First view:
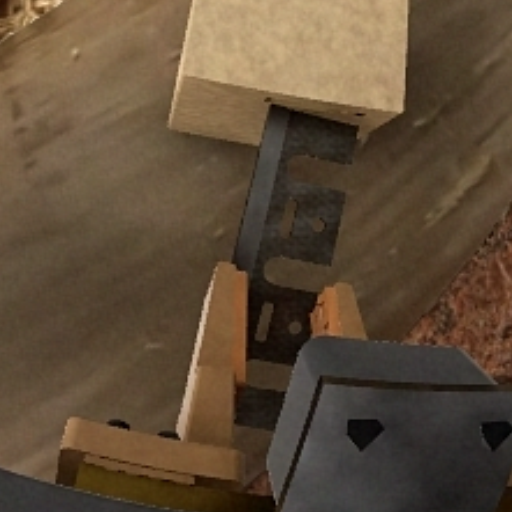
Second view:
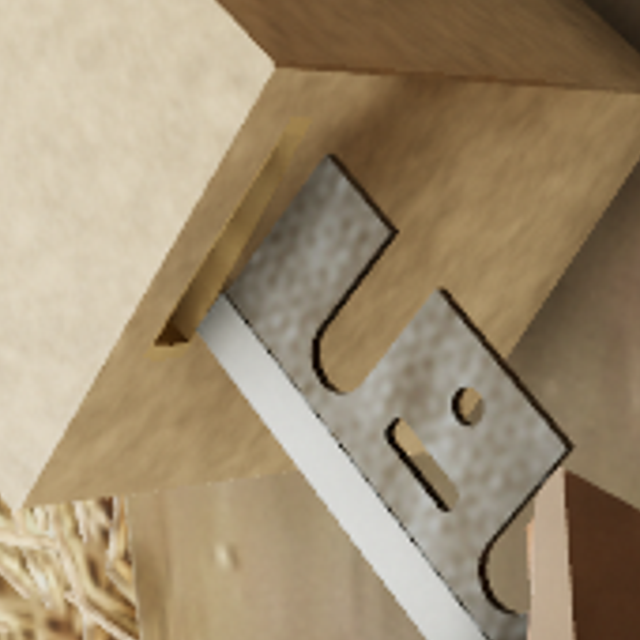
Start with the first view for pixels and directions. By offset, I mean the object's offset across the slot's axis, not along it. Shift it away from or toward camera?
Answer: Toward
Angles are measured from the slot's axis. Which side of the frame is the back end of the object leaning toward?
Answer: Left
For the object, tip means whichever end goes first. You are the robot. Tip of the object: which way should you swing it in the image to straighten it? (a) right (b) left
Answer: b
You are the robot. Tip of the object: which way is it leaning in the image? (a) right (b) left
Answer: a
